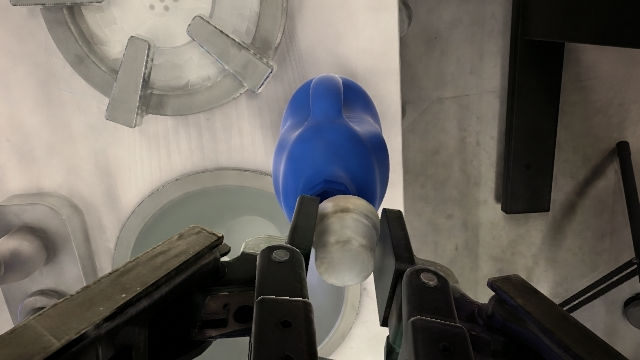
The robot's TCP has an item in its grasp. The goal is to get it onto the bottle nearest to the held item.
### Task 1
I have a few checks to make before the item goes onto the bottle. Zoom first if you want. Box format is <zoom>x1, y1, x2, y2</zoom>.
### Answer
<zoom>260, 170, 420, 330</zoom>
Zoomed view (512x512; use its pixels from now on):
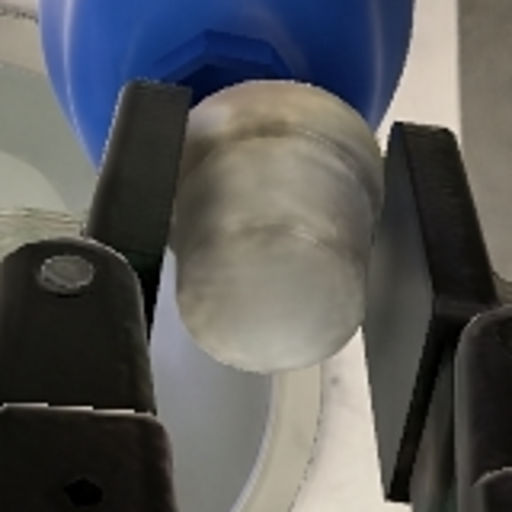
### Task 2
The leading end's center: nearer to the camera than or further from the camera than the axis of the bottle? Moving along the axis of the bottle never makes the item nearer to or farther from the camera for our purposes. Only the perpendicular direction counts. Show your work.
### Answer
Leading end at (274, 172), bottle at (221, 133)
Gap along the axis ≈ 3.5 mm
Pushed straight on, it lands at (273, 159)
Its miss has a component of 26.6 px further from the camera
Scale that way ≈ 8.0 px/mm
Offset = 26.6 / 8.0 = 3.3 mm
Answer: further
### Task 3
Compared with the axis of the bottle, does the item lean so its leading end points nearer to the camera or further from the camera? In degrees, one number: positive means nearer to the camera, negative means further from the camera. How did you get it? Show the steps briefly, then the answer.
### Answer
Leading end at (274, 172)
20 mm back along its center line: (270, 280)
If it were straight, that would be at (277, 255)
The difference has a component of 26.1 px further from the camera
At about 8.84 px/mm, that's 26.1 / 8.84 = 3.0 mm
Its rear end leans asin(3.0 / 20) = 9° that way, so its leading end points nearer to the camera
Answer: 9
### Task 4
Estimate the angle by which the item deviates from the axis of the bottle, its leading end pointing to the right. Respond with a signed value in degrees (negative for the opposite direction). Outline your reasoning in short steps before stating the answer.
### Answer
Leading end at (274, 172)
20 mm back along its center line: (270, 280)
If it were straight, that would be at (277, 255)
The difference has a component of 7.7 px to the left
At about 9.92 px/mm, that's 7.7 / 9.92 = 0.8 mm
Its rear end leans asin(0.8 / 20) = 2° that way, so its leading end points to the right
Answer: 2
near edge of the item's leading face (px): (273, 76)
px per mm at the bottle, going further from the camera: 8.0
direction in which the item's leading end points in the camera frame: [0.07, -0.47, 0.88]
